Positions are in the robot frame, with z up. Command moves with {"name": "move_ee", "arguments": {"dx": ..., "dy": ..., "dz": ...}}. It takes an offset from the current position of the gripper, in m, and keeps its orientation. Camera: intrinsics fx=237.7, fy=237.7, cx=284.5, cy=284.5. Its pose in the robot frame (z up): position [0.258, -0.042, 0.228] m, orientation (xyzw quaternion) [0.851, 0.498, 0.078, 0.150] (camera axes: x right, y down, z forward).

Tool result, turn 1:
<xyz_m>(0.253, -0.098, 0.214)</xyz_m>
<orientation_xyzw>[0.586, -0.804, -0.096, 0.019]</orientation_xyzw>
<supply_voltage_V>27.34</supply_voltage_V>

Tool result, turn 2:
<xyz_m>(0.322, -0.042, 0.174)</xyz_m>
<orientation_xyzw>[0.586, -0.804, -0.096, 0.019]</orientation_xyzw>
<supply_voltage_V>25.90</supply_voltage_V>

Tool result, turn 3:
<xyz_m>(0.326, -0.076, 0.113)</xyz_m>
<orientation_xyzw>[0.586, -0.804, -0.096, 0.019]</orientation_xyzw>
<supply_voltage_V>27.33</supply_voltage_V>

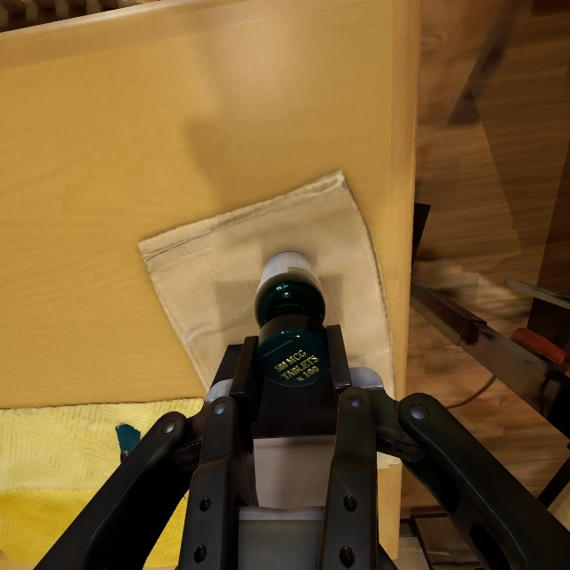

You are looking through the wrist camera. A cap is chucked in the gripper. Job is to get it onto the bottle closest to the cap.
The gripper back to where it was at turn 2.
{"name": "move_ee", "arguments": {"dx": -0.004, "dy": 0.034, "dz": 0.061}}
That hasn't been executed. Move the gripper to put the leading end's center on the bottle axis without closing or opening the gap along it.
{"name": "move_ee", "arguments": {"dx": -0.004, "dy": 0.000, "dz": 0.000}}
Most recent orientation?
[0.586, -0.804, -0.096, 0.019]
